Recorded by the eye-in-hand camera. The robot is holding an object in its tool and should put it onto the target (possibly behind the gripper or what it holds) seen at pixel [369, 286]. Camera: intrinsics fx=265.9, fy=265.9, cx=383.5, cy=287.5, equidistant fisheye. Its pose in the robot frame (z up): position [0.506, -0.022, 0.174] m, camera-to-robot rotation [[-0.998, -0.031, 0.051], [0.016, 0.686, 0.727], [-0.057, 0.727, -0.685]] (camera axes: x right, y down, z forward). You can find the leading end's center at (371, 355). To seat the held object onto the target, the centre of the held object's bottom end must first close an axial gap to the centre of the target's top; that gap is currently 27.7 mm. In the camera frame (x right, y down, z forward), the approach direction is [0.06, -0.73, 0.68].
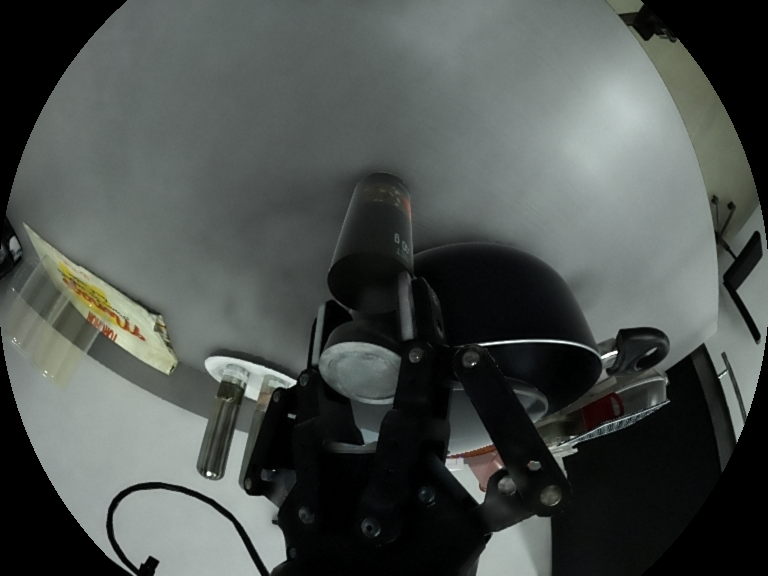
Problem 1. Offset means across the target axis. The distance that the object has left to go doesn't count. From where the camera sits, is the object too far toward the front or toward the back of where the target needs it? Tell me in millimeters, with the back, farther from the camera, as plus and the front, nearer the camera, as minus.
+14.0 mm
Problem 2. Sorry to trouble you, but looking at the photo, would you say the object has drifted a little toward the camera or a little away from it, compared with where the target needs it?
away
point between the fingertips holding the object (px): (372, 292)
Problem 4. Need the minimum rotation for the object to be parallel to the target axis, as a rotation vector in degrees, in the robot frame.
[-12, -7, 0]
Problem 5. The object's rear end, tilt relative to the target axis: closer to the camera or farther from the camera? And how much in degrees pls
closer, 11°
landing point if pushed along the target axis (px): (376, 306)
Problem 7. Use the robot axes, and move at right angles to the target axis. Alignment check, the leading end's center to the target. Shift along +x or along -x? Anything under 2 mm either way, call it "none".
+x
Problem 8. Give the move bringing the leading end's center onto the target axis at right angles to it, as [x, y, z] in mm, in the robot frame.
[2.7, -14.4, 0.0]
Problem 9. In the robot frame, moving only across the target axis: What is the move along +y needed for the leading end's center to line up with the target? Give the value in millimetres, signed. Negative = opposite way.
-14.4
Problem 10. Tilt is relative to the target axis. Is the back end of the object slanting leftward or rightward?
It slants leftward.
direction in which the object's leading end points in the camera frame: [0.17, -0.56, 0.81]
